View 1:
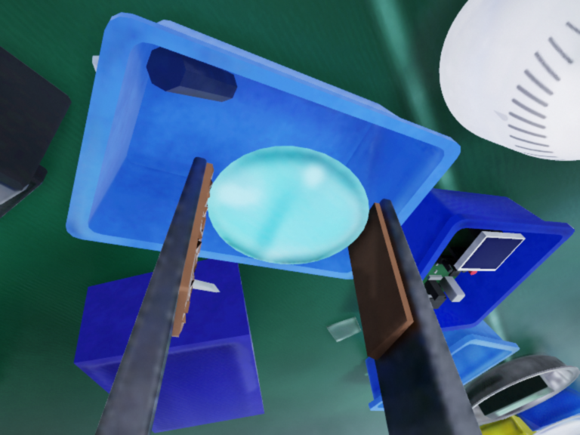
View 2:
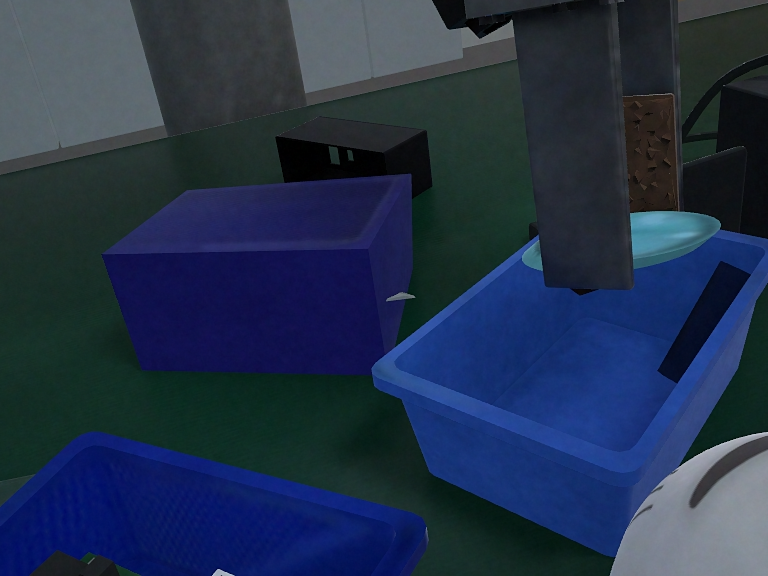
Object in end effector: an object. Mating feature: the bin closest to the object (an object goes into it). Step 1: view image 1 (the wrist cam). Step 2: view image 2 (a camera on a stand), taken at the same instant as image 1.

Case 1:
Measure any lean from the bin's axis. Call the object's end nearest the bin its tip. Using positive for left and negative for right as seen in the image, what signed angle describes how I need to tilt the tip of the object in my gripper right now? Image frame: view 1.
12°
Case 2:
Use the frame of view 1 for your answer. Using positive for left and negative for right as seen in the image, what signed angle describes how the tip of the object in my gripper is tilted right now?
-12°
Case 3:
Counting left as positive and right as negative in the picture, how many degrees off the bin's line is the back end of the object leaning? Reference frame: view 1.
12°
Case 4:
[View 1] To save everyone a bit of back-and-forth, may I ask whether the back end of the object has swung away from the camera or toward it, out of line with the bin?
Away
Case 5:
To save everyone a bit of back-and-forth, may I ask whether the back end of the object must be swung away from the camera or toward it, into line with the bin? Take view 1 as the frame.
Toward
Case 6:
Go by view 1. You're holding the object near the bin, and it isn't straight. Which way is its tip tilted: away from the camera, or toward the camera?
toward
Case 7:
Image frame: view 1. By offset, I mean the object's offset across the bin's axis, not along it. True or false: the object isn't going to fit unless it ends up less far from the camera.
False
